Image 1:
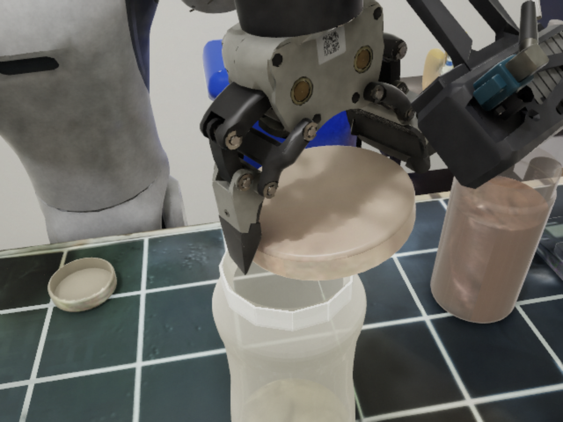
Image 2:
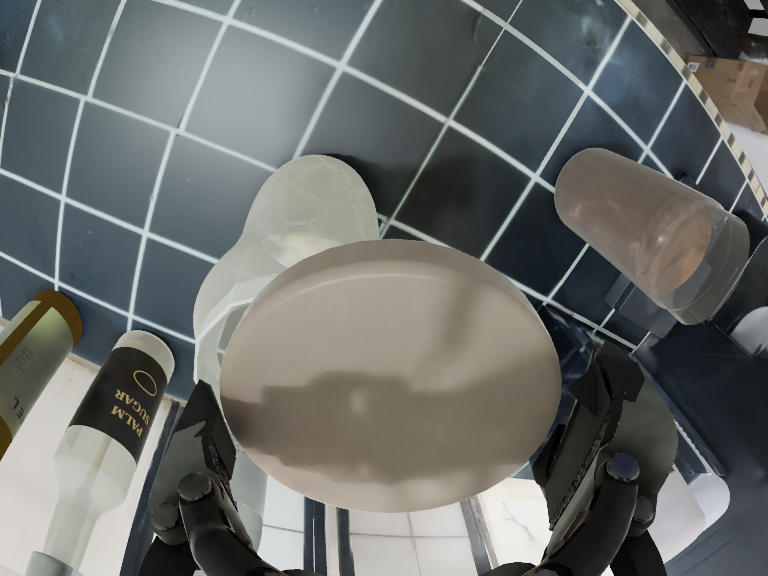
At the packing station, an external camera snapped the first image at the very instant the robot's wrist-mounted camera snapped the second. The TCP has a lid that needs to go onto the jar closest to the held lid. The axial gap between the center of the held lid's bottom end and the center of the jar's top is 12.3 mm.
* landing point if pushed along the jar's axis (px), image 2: (386, 365)
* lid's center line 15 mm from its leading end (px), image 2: (390, 422)

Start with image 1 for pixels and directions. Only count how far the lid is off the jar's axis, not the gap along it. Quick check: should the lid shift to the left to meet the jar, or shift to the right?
It should shift to the left.

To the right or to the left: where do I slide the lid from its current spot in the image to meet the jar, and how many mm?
To the left, 21.5 mm
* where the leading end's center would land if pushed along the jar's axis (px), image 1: (323, 232)
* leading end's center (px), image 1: (323, 216)
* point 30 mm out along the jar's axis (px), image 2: (290, 449)
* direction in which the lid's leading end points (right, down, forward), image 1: [0.16, 0.77, 0.62]

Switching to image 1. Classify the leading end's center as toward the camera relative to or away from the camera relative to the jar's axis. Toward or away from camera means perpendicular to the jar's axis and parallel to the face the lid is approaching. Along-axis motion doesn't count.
away

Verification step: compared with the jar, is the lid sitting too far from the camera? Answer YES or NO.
YES
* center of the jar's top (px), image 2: (295, 383)

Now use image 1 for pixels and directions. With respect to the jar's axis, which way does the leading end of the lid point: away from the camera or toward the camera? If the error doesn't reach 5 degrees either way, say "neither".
neither

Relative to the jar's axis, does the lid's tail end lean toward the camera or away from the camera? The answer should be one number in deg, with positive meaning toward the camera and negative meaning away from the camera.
2.4

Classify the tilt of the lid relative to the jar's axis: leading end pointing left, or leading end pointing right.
right

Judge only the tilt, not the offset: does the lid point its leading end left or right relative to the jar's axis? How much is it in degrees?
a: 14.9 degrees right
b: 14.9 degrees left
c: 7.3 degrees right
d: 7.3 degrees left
c
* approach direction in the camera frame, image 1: [0.03, 0.80, 0.60]
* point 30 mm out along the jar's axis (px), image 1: (286, 220)
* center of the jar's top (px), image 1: (287, 261)
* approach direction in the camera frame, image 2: [-0.12, -0.50, 0.86]
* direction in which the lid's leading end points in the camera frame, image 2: [0.01, -0.45, 0.89]
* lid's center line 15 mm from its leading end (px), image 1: (321, 197)
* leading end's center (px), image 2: (390, 389)
